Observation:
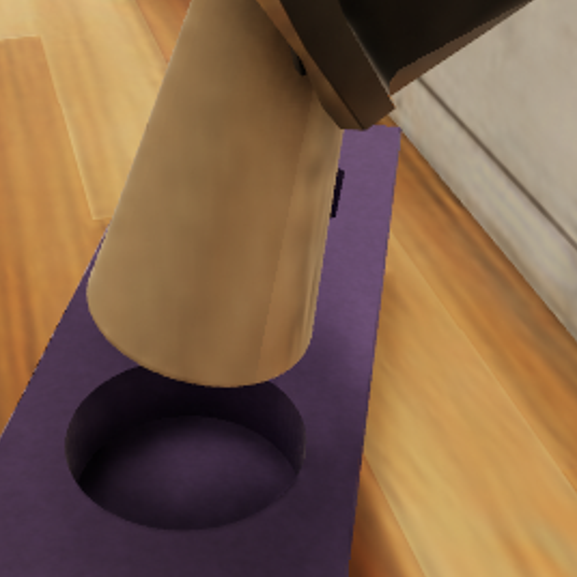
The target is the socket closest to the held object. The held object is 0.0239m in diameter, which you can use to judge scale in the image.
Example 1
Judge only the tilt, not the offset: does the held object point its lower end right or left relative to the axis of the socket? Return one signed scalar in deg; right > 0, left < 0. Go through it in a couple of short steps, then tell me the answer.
Lower end at (199, 311)
30 mm back along its center line: (272, 29)
If it were straight, that would be at (194, 21)
The difference has a component of 78.4 px right
At about 12.12 px/mm, that's 78.4 / 12.12 = 6.5 mm
Its back end leans asin(6.5 / 30) = 13° that way, so its lower end points left
So: -13

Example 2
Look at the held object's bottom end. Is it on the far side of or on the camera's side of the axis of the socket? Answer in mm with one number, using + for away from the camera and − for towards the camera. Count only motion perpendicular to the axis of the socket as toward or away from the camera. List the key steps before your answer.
Lower end at (199, 311), socket at (185, 436)
Gap along the axis ≈ 18.1 mm
Pushed straight in, it lands at (201, 433)
Its miss has a component of 2.3 px away from the camera
Scale that way ≈ 5.97 px/mm
Offset = 2.3 / 5.97 = 0.4 mm
So: 0.4

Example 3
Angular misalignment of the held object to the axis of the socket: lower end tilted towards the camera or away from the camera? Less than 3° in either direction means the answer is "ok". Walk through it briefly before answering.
If it were straight, the held object would be seen about 53° from end-on
It's seen about 53° from end-on
Its back end leans 53 - 53 = 0°
So: ok
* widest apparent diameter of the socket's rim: 242 px
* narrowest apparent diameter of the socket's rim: 171 px
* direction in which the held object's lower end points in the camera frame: [-0.18, 0.70, 0.70]
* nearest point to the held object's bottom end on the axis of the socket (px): (181, 314)
